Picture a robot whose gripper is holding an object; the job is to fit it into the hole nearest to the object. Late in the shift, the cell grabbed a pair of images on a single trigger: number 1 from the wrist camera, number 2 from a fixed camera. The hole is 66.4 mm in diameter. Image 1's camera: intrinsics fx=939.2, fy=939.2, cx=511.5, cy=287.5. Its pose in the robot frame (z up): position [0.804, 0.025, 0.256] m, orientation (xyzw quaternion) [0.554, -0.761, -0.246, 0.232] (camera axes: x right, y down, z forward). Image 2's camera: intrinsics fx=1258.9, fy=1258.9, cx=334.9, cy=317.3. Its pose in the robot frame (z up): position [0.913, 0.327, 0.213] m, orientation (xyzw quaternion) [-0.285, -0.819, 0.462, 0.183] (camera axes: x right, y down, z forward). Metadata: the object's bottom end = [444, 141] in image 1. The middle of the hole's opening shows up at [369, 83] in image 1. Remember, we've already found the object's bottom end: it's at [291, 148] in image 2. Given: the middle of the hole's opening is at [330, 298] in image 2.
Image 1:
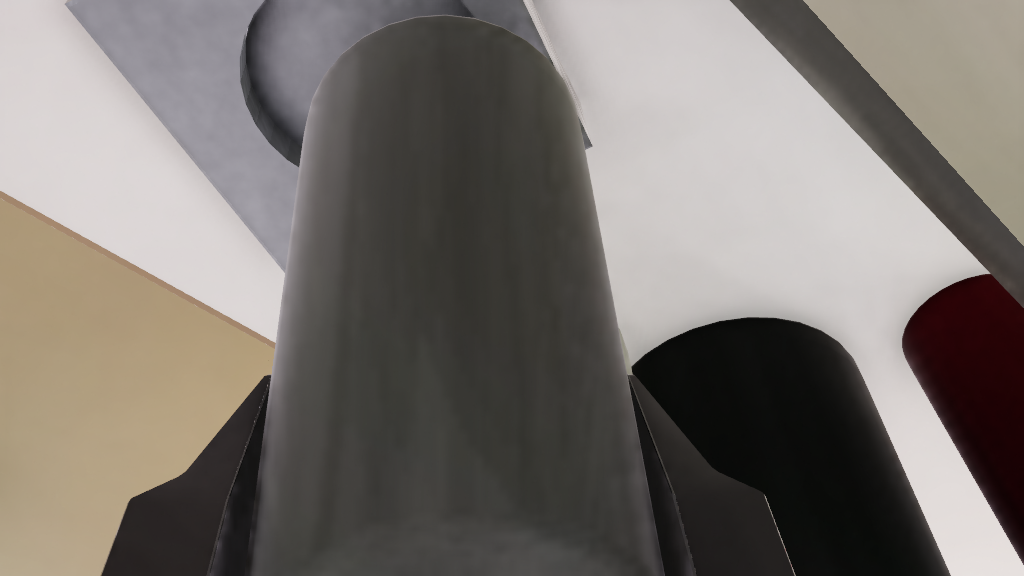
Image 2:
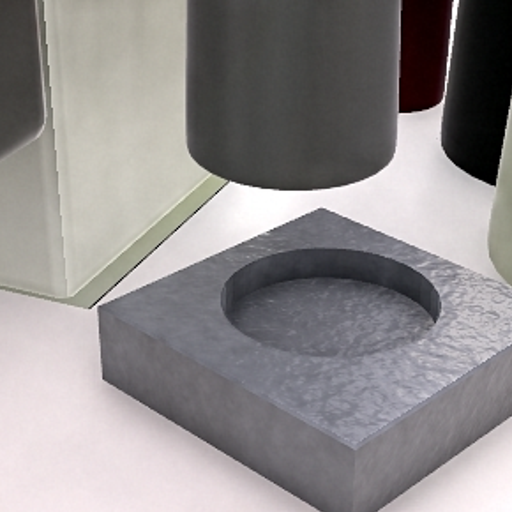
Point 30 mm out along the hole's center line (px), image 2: [334, 208]
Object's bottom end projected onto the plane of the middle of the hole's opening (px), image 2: [289, 273]
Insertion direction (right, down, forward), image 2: [-0.04, 0.86, 0.51]

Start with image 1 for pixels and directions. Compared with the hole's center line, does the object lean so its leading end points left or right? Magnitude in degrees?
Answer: Right, 1°

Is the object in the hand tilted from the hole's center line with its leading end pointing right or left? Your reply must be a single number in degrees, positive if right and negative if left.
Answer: 1

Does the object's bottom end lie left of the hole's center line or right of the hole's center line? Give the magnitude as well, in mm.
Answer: Right, 18.6 mm
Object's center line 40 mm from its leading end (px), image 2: [294, 15]
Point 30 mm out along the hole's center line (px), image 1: [364, 141]
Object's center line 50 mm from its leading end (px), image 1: [448, 276]
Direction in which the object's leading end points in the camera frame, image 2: [-0.03, 0.86, 0.51]

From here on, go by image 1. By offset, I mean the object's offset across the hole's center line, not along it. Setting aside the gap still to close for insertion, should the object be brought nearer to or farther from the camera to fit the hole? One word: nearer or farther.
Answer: farther

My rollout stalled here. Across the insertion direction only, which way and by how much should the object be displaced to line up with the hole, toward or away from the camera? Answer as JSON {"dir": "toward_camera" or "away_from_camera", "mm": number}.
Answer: {"dir": "away_from_camera", "mm": 7.6}
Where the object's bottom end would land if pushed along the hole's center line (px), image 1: [440, 60]

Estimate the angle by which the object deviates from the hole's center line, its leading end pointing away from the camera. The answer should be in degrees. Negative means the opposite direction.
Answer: 0
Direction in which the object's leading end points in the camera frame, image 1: [-0.07, -0.63, 0.78]
